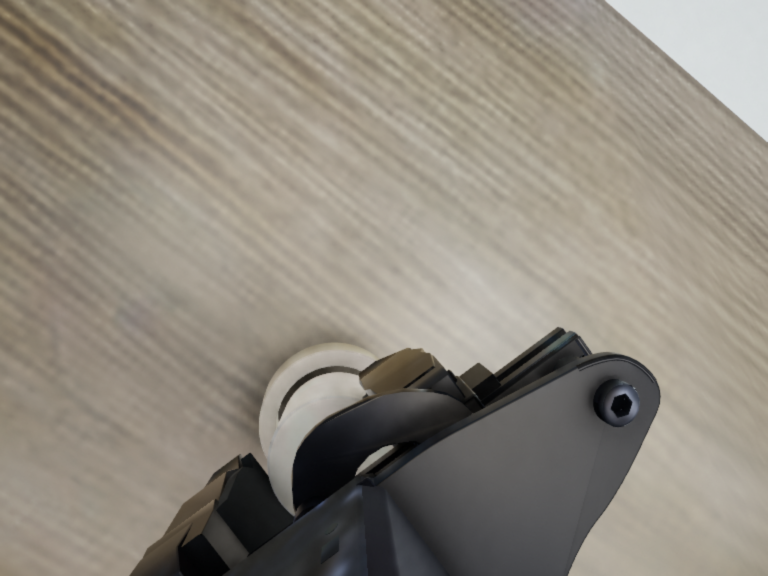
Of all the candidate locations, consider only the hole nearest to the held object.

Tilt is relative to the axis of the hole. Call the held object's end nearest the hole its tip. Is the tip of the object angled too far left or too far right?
Too far right

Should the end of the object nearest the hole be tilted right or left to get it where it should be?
left

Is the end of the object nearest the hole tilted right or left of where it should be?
right

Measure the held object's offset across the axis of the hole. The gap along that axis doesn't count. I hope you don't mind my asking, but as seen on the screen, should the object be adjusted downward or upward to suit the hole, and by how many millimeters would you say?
Downward, 2 mm
